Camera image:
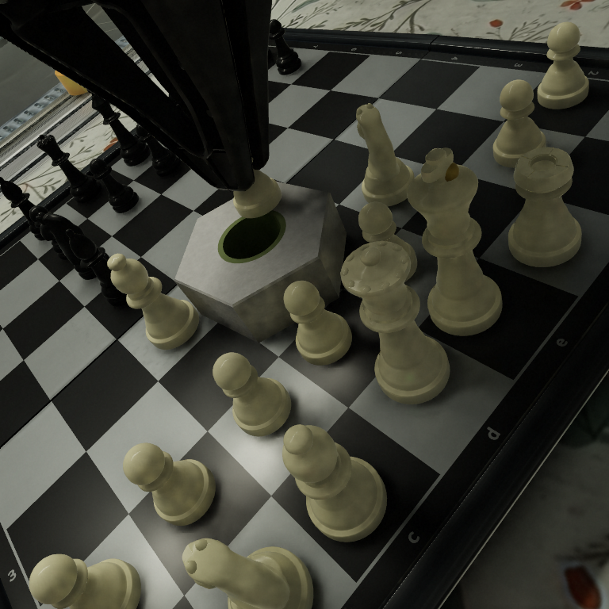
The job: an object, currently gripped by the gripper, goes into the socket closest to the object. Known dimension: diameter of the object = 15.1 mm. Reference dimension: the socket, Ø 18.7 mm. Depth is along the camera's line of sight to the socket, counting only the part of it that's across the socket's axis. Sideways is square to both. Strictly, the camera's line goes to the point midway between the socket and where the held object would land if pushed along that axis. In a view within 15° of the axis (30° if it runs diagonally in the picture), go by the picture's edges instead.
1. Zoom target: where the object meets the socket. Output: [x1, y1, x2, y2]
[150, 100, 350, 300]
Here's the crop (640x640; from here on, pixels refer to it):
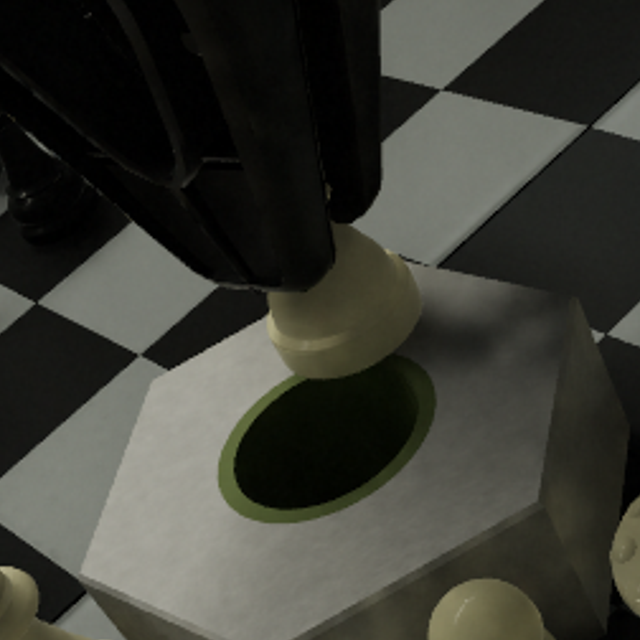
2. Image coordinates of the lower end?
(352, 327)
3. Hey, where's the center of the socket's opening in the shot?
(325, 434)
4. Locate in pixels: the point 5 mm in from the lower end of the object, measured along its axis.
(331, 288)
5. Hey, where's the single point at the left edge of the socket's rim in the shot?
(236, 484)
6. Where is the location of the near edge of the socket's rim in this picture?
(354, 490)
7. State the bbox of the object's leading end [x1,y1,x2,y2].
[282, 276, 423, 381]
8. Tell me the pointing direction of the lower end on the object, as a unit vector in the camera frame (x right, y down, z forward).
[0.34, 0.62, 0.71]
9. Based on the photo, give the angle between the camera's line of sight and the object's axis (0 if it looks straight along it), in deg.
57°
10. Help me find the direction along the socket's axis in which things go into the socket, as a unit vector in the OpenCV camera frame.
[0.35, 0.61, 0.71]
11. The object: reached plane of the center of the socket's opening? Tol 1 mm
Yes
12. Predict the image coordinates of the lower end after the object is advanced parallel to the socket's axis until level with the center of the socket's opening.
(352, 327)
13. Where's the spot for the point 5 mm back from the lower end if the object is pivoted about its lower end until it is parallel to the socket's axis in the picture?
(331, 288)
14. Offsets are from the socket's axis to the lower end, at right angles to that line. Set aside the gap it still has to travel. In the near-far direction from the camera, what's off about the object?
It's too far from the camera.
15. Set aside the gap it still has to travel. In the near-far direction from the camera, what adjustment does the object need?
Move it nearer the camera.
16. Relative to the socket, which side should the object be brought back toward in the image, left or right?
Left
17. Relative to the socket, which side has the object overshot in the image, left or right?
Right
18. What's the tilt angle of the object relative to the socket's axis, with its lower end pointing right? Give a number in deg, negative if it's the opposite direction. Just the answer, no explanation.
0
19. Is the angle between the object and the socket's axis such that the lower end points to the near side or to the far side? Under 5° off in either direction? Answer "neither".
neither
